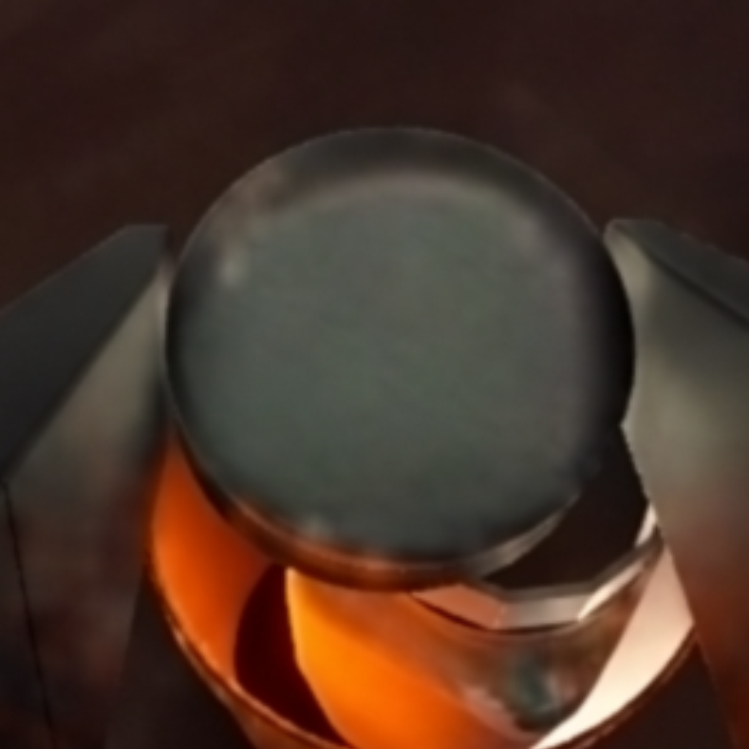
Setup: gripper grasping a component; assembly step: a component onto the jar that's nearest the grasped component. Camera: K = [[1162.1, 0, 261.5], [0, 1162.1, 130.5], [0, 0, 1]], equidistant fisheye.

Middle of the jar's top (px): (525, 449)
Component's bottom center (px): (391, 378)
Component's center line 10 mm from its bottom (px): (402, 336)
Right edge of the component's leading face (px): (601, 436)
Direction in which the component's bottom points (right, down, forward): [0.00, 0.56, 0.83]
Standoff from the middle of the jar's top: 16.1 mm
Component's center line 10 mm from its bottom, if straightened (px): (399, 322)
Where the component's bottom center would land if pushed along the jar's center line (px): (379, 452)

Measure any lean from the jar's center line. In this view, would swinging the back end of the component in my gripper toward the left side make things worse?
No

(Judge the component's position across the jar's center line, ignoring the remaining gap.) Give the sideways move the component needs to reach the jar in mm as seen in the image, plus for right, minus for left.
+15.1 mm

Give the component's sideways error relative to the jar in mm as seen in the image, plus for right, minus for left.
-15.1 mm

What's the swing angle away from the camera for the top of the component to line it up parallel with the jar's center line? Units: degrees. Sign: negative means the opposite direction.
8

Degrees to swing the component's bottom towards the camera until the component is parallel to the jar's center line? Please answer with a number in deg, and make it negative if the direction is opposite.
8
